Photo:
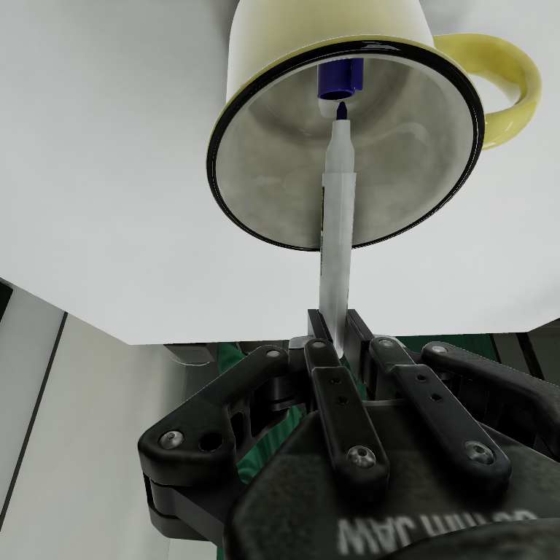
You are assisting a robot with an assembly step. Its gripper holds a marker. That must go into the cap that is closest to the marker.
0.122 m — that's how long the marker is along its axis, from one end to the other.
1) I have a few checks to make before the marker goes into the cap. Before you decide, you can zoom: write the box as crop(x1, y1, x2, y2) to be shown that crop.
crop(280, 60, 390, 170)
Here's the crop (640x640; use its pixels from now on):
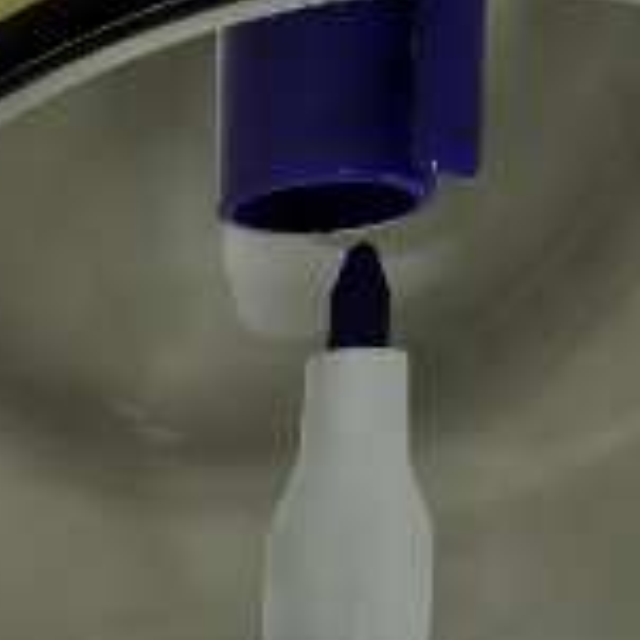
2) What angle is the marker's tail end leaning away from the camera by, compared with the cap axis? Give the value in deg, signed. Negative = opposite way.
1
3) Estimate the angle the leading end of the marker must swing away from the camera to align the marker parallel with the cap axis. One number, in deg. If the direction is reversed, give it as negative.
1
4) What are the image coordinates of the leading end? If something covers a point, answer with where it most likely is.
(362, 241)
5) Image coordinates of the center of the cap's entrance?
(324, 208)
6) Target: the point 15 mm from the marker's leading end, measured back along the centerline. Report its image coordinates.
(352, 467)
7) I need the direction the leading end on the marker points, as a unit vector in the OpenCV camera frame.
[-0.01, -0.95, -0.32]
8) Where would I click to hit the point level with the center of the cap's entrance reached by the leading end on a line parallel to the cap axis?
(363, 204)
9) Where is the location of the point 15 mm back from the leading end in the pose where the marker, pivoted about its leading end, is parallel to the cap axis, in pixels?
(355, 467)
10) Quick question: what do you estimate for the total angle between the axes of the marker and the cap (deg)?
2
